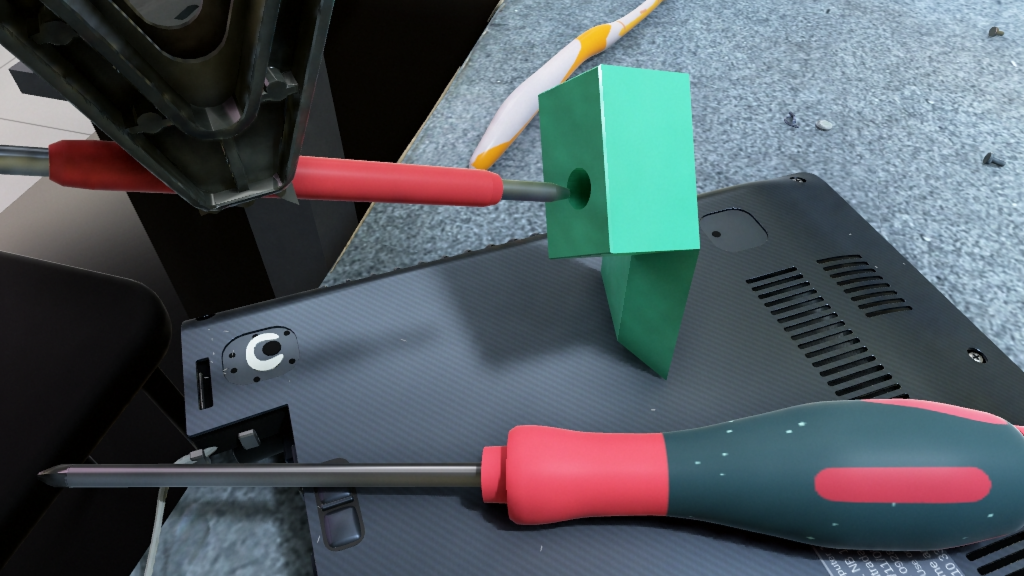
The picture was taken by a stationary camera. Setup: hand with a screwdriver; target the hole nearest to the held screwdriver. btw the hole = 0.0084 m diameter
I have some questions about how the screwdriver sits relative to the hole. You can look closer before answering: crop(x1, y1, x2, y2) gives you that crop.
crop(430, 90, 670, 330)
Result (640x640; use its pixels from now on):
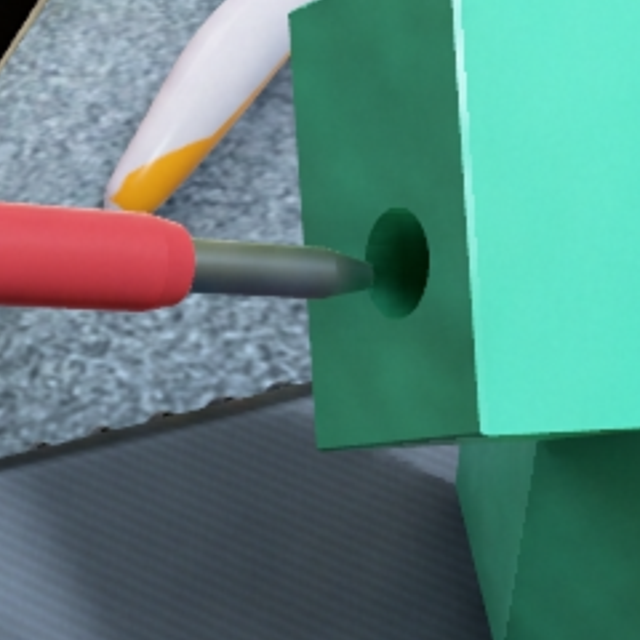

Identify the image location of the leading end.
(366, 276)

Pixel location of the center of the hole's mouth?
(396, 263)

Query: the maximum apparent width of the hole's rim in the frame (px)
113

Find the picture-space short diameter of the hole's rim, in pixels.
65

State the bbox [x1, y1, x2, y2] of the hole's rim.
[364, 206, 429, 319]

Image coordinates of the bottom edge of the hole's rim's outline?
(395, 320)

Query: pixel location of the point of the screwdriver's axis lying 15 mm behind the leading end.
(192, 265)

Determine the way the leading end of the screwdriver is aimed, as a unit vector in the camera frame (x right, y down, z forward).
[0.83, -0.02, 0.55]

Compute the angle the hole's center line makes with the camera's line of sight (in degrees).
55

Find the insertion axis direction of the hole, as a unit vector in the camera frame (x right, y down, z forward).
[0.87, -0.07, 0.49]

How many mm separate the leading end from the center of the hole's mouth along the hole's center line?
4.6 mm

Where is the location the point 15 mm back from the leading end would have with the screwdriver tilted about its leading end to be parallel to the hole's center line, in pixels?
(185, 276)

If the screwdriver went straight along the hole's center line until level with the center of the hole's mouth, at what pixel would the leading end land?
(418, 276)

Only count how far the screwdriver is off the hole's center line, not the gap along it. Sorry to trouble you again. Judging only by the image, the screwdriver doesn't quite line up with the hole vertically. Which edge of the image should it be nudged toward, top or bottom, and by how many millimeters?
Top, 0.9 mm

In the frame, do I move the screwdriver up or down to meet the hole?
up

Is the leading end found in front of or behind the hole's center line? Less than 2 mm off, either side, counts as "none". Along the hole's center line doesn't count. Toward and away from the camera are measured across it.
In front

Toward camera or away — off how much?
2.8 mm toward the camera.

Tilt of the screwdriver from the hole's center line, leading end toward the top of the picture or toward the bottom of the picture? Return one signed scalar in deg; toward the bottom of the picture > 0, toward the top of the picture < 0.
3

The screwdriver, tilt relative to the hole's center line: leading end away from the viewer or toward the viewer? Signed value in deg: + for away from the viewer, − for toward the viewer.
4

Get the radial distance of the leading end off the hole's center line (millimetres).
3.0
